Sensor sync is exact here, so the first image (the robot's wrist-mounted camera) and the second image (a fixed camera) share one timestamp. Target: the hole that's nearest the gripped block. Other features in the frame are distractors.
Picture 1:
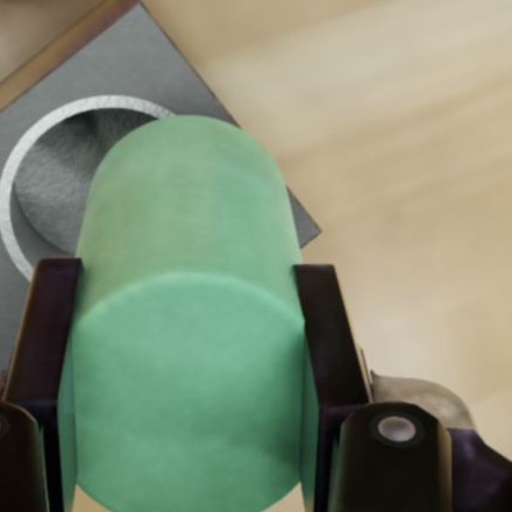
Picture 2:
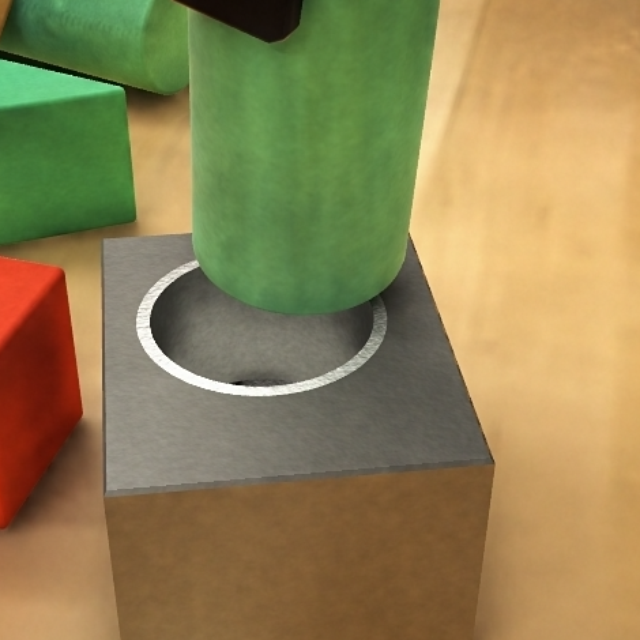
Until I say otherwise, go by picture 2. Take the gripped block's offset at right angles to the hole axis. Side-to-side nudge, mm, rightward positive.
-6.7 mm

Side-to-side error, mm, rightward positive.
6.7 mm

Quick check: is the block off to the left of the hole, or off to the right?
It's off to the right.

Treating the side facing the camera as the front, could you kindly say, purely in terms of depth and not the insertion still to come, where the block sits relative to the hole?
Behind it

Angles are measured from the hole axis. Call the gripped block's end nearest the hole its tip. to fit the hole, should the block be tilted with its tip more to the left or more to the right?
right

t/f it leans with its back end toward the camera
true

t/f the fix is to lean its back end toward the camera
false
